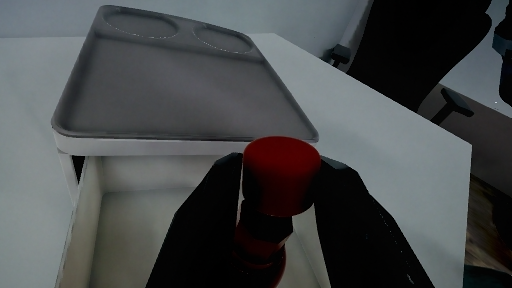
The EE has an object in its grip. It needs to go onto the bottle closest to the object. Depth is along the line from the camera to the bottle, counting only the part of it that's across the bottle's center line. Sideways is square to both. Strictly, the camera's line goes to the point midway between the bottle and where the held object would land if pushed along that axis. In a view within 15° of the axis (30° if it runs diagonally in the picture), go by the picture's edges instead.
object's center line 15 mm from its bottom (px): (281, 161)
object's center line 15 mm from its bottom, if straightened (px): (291, 168)
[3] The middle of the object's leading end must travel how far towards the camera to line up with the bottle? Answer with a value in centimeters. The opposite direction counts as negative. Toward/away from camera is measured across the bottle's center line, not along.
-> 0.6
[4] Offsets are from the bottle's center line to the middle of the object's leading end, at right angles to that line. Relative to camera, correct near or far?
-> Near
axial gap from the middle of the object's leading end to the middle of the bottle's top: 1.0 cm
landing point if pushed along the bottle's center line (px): (270, 205)
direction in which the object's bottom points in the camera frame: [-0.04, 0.90, 0.43]
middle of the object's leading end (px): (278, 192)
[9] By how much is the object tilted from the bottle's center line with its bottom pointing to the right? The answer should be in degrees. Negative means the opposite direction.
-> 19
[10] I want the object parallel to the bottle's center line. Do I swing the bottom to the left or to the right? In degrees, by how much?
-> left, 19°
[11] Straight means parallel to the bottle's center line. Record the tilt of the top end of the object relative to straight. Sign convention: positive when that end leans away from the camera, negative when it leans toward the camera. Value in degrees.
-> 7°
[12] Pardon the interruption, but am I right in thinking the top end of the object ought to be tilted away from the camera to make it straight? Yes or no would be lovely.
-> No
